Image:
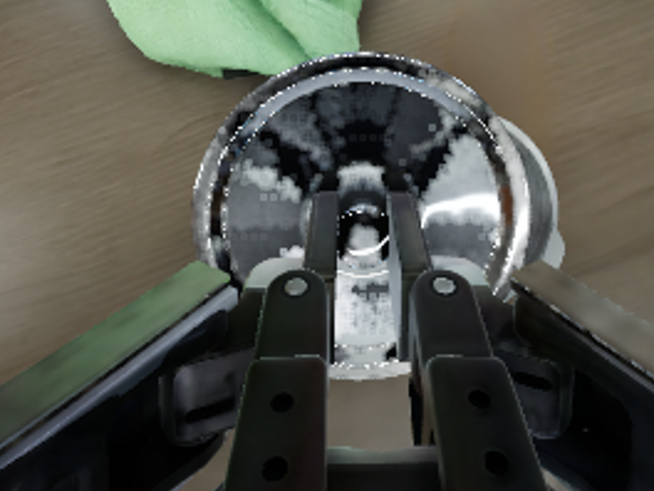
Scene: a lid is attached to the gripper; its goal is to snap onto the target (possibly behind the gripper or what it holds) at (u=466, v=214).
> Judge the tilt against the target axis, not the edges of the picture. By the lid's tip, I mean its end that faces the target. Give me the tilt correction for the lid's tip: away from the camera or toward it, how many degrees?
Away from the camera, 9°
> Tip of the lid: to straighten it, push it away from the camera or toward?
Away
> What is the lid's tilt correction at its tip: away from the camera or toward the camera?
The tip needs 9° away from the camera.
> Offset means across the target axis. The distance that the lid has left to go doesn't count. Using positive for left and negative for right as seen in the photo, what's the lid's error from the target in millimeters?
+30.7 mm
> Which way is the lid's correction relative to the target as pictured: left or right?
Right
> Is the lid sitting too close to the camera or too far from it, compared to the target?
Too close
